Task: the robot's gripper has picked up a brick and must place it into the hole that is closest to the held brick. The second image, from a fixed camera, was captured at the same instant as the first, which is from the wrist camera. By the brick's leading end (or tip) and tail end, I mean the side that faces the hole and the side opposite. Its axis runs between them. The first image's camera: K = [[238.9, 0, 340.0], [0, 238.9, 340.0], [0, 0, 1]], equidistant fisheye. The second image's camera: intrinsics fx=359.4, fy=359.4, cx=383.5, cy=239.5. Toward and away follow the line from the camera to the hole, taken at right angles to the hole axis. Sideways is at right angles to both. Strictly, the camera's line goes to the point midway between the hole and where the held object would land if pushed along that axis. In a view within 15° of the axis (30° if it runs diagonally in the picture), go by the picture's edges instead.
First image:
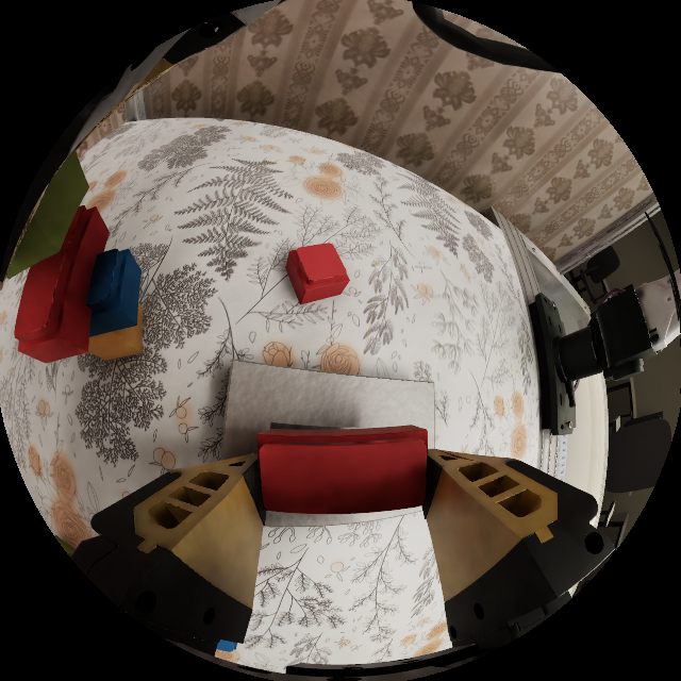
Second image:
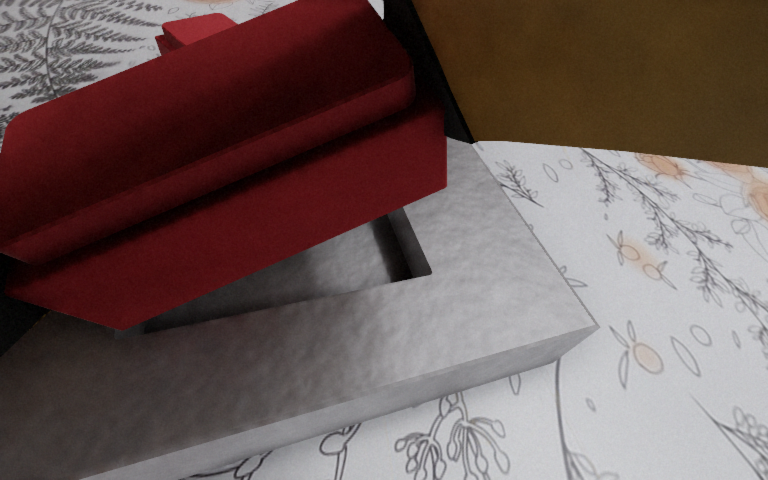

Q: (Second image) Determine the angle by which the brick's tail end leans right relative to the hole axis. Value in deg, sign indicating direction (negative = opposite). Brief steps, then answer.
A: Leading end at x=268, y=193
20 mm back along its center line: x=210, y=118
If it were straight, that would be at x=251, y=102
The difference has a component of 43.3 px left
At about 6.89 px/mm, that's 43.3 / 6.89 = 6.3 mm
Its tail end leans asin(6.3 / 20) = 18° that way, so its leading end points right
Answer: -18
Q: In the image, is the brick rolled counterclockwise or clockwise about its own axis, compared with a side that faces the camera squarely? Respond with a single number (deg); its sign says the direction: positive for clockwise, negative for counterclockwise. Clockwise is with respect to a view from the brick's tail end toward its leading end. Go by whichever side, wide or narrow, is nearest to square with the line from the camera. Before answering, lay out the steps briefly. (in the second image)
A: Across its leading end, its midline runs from x=118, y=258 to x=413, y=131
Square to the camera, that would run from x=124, y=293 to x=392, y=108
So it's rolled about 15° clockwise
Answer: 15
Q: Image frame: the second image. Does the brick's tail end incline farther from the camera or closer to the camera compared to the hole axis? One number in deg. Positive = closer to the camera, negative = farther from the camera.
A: 6
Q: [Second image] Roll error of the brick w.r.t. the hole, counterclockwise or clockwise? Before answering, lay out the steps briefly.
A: Across its leading end, its midline runs from x=118, y=258 to x=413, y=131
Matched to the hole, that would run from x=118, y=247 to x=418, y=140
So it's rolled about 5° counterclockwise
Answer: counterclockwise
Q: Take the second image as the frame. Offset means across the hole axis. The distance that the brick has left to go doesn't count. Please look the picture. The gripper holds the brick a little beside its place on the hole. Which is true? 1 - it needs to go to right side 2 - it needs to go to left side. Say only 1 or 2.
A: 1
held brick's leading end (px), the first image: x=343, y=463
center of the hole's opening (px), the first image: x=334, y=458
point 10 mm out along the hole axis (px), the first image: x=340, y=461
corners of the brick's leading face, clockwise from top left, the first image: x=270, y=428, x=413, y=424, x=413, y=489, x=274, y=493
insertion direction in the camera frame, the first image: [-0.32, 0.31, 0.90]
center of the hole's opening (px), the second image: x=281, y=242
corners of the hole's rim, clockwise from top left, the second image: x=132, y=211, x=390, y=179, x=433, y=274, x=113, y=340
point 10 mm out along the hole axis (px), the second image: x=276, y=214
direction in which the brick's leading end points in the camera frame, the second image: [0.16, 0.46, 0.87]
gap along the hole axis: 16.1 mm
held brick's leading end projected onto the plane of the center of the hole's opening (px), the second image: x=277, y=243
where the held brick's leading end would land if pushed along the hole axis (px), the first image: x=332, y=458
